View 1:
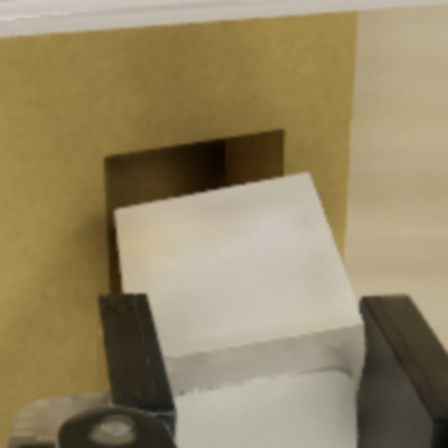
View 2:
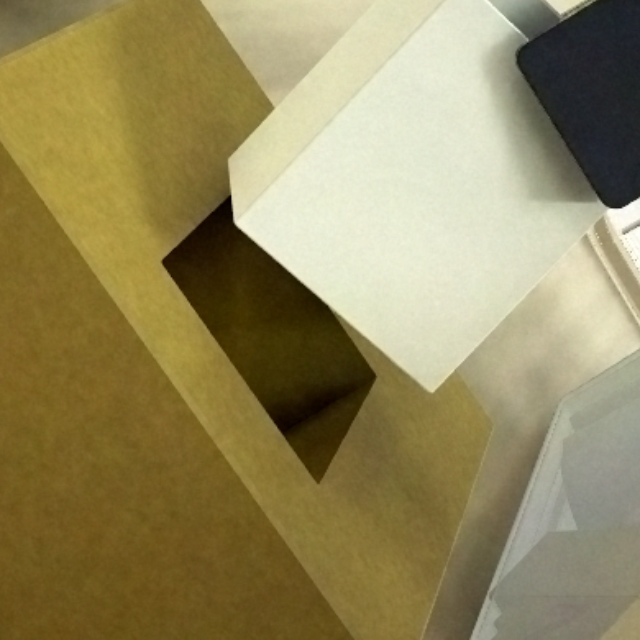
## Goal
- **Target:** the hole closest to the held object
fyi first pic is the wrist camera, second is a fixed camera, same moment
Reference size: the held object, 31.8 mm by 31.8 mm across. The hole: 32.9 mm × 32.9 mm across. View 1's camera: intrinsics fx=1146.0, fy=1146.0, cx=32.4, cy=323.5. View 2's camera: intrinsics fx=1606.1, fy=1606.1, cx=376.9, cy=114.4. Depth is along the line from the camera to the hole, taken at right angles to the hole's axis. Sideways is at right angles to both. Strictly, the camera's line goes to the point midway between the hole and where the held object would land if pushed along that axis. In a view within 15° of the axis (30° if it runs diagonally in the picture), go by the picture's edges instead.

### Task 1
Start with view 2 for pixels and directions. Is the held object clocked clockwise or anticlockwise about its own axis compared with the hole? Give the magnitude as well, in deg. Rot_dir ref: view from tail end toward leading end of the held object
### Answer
11 degrees anticlockwise
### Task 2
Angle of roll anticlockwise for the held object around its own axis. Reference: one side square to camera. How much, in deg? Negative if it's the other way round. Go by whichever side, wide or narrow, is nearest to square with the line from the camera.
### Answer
15
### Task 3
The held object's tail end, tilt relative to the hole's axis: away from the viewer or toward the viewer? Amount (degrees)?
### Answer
13 degrees away
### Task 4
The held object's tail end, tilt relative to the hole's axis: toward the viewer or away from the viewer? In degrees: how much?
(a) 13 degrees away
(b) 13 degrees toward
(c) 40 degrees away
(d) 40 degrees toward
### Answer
a
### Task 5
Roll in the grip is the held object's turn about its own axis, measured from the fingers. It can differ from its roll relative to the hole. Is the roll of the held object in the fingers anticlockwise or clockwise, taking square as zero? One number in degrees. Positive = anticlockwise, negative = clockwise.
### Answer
12
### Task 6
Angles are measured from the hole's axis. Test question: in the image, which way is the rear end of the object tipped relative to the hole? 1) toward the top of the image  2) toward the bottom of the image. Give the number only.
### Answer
1
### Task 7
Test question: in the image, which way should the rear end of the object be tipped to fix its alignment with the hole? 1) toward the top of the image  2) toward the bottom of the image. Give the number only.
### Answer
2
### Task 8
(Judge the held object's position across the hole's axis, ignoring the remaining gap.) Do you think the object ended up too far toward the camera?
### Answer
Yes
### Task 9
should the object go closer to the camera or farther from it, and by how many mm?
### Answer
farther from the camera, 1 mm
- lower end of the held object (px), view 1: (222, 266)
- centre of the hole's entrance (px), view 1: (196, 231)
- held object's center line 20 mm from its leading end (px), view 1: (239, 342)
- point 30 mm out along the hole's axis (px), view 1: (269, 300)
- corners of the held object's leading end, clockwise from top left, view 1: (113, 208), (309, 170), (322, 320), (145, 351)
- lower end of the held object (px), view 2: (322, 270)
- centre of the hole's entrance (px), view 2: (277, 323)
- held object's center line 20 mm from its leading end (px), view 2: (431, 155)
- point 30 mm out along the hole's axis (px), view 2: (468, 207)
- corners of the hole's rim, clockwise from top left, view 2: (160, 261), (242, 183), (377, 376), (318, 485)
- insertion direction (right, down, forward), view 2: [-0.80, 0.52, 0.31]
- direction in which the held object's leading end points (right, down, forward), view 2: [-0.68, 0.73, 0.07]
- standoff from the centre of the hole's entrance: 10 mm
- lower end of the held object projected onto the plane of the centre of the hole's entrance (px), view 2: (263, 307)
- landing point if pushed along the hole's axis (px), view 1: (200, 246)
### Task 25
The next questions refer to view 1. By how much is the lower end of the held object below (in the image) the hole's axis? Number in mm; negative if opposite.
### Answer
1
